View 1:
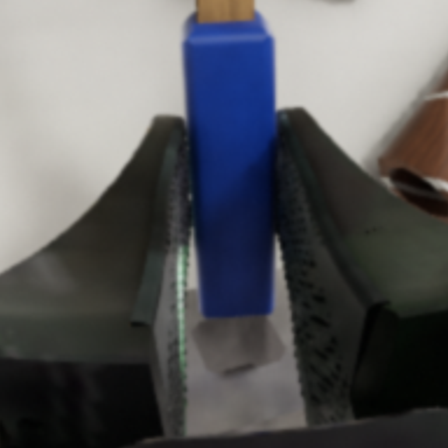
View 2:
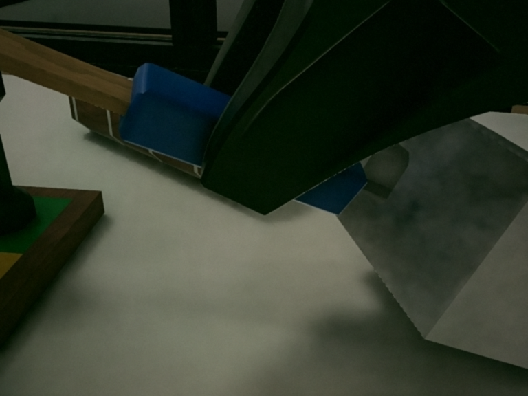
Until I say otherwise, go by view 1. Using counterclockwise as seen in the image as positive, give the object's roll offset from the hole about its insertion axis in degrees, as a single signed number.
-16
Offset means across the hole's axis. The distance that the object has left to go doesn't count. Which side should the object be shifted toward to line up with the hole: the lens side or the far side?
the lens side
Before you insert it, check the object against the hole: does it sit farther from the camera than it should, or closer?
Farther
